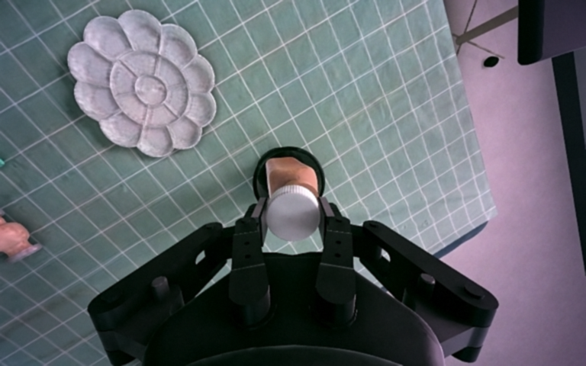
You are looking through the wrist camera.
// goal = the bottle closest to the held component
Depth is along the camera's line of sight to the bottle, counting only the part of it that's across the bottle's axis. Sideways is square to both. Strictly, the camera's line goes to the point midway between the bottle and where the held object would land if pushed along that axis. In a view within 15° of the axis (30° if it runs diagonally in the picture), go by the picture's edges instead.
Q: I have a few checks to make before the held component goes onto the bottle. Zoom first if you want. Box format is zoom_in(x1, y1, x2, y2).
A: zoom_in(240, 160, 340, 260)
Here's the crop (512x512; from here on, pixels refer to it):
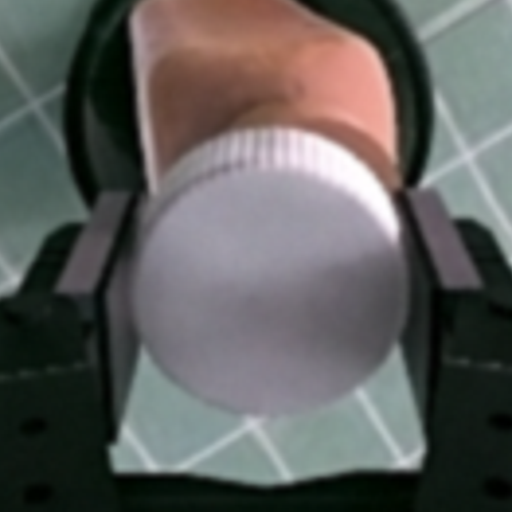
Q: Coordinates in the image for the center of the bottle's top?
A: [309, 215]
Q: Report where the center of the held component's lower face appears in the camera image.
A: [269, 250]
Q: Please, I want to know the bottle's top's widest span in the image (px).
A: 202
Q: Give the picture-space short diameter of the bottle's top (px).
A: 187
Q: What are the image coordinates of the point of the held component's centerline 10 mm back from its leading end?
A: [269, 279]
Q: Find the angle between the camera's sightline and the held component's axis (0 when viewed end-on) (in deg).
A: 24.5
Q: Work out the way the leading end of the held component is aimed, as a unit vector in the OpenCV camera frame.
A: [0.00, -0.29, 0.96]
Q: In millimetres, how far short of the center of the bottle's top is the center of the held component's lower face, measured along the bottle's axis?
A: 15.1 mm
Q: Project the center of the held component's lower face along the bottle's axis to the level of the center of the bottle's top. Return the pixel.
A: [254, 220]
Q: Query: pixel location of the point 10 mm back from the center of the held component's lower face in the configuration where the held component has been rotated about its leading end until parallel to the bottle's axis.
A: [280, 274]
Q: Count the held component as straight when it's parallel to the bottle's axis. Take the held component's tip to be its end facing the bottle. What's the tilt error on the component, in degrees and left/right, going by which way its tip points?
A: 10.2° right
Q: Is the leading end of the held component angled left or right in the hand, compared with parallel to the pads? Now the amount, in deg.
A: 0.1° right
